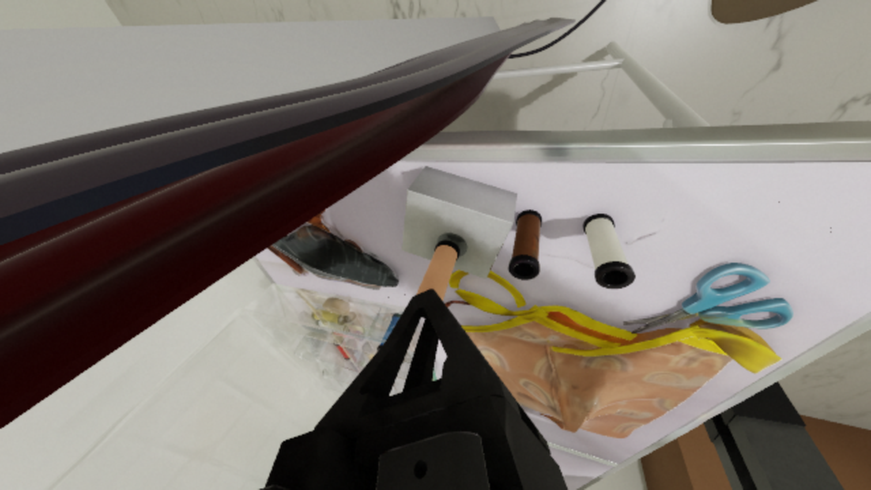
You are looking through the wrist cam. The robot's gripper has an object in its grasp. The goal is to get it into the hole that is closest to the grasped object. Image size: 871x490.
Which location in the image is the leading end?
(448, 249)
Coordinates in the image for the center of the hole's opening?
(451, 245)
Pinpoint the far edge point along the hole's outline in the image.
(447, 255)
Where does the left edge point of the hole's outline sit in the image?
(436, 239)
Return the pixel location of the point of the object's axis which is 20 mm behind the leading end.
(440, 268)
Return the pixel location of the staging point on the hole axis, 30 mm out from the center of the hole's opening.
(440, 275)
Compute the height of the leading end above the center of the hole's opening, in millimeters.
0.4
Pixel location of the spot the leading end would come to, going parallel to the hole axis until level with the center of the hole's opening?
(448, 249)
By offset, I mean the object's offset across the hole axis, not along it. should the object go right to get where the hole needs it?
yes
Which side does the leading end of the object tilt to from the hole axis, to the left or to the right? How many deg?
1° left
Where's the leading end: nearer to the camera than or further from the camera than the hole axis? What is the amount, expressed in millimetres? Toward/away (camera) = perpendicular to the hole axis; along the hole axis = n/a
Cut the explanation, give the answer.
4.7 mm further
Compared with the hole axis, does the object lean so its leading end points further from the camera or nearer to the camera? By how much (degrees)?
0°
